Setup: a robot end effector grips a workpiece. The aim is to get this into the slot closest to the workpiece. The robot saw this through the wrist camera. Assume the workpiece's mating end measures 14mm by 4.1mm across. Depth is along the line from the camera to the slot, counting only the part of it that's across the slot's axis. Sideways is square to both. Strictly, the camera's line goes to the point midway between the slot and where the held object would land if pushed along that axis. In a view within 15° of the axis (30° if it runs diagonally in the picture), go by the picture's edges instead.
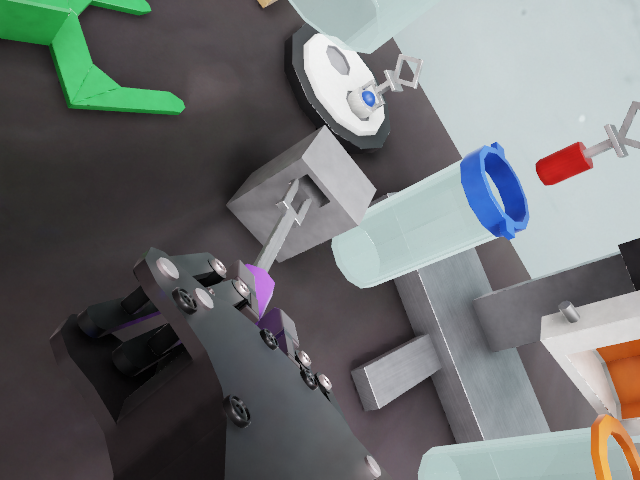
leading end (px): (301, 190)
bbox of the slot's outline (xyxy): [295, 173, 330, 208]
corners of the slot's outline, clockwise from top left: (295, 180), (307, 173), (330, 201), (319, 208)
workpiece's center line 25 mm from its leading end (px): (286, 218)
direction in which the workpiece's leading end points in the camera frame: [0.23, -0.56, 0.79]
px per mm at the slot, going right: 2.1
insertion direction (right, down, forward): [0.34, -0.62, 0.71]
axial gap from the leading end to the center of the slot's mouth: 5 mm
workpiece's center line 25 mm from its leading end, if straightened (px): (280, 221)
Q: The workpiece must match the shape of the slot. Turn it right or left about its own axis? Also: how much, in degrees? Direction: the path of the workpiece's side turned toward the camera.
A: left, 8°
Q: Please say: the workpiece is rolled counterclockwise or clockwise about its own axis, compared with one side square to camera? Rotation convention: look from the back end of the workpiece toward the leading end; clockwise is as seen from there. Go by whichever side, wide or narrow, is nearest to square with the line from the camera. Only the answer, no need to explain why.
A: clockwise
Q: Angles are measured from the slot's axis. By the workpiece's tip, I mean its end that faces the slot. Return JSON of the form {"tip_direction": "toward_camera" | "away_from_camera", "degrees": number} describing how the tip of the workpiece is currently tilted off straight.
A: {"tip_direction": "away_from_camera", "degrees": 8}
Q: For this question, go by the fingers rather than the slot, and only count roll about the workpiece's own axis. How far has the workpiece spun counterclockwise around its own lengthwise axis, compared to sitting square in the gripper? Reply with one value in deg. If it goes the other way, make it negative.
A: -6
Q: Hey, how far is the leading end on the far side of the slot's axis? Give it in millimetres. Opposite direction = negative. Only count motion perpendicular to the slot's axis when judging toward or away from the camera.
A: 0
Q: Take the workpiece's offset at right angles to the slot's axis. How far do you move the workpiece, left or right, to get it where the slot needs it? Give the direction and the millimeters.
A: 5 mm right
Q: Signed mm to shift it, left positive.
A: -5 mm
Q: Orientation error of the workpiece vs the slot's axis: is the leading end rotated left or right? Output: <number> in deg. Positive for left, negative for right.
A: +3
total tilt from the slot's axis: 8°
